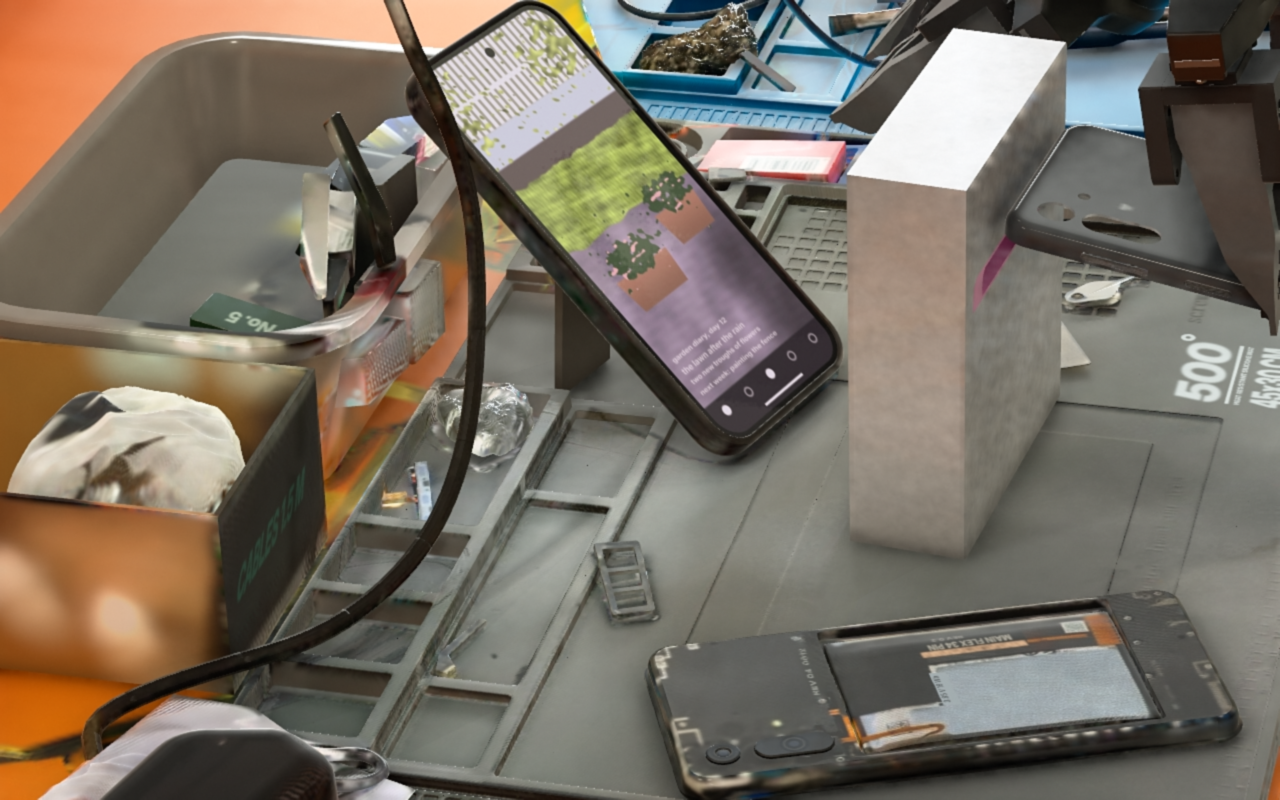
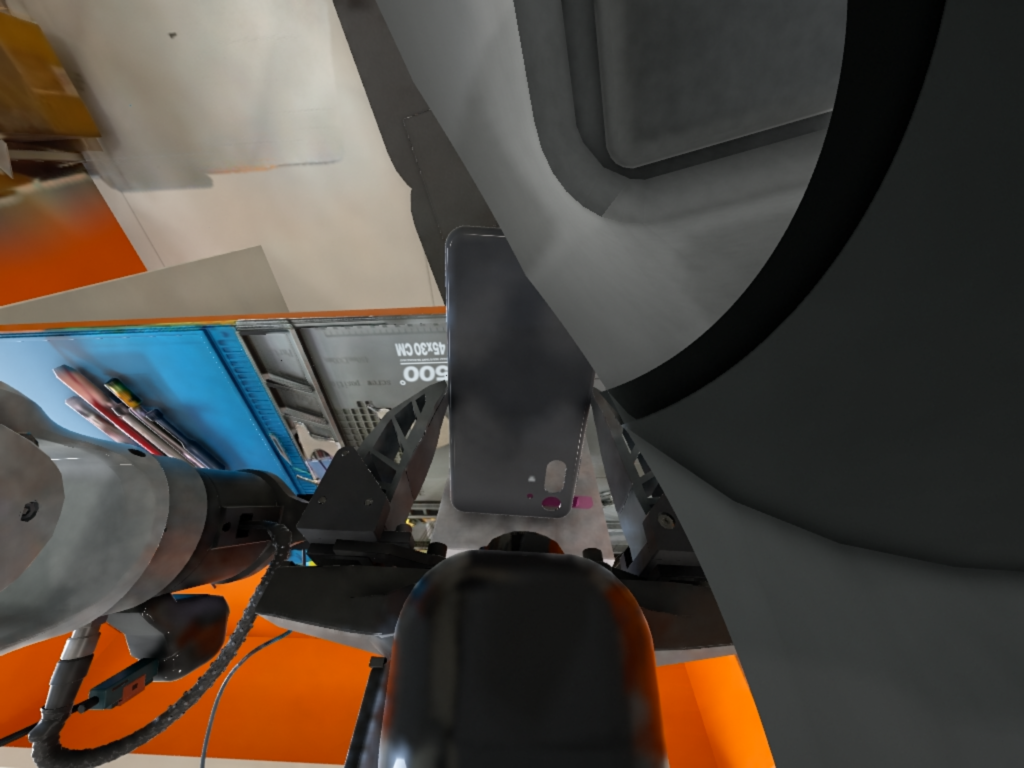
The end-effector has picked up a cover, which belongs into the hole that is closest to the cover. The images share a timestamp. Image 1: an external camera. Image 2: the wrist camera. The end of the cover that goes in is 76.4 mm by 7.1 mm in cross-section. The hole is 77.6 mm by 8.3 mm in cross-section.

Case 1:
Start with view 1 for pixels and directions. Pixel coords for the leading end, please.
[1033, 176]
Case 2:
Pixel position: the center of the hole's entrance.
[1018, 227]
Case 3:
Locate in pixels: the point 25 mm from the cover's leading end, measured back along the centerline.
[1110, 197]
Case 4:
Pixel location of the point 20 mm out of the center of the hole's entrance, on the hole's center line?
[1081, 236]
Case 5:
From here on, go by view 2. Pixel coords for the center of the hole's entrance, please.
[522, 498]
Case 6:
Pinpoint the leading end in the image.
[510, 513]
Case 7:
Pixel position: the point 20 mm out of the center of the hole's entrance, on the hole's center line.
[524, 478]
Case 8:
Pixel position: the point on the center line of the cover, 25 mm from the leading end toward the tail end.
[512, 482]
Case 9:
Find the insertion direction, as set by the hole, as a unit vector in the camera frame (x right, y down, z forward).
[-0.05, 0.85, 0.53]
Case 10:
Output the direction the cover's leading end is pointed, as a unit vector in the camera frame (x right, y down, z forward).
[-0.06, 0.91, 0.41]
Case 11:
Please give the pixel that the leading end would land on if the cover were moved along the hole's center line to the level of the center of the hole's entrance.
[510, 515]
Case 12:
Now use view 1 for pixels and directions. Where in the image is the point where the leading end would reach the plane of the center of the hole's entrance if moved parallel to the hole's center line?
[1025, 175]
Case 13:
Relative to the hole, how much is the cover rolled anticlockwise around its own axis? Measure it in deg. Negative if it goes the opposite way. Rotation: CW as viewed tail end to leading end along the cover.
0
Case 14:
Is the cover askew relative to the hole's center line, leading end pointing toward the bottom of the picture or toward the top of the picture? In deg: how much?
7 degrees up
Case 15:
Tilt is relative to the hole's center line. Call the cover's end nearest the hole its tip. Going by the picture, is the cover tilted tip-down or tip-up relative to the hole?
tip-up
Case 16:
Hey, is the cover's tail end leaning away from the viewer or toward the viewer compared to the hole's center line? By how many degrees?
3 degrees away
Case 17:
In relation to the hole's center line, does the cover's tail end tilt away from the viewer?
yes
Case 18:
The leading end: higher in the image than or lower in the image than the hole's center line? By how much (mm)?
16 mm higher
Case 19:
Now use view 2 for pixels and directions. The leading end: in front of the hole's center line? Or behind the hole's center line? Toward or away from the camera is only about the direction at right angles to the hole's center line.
in front
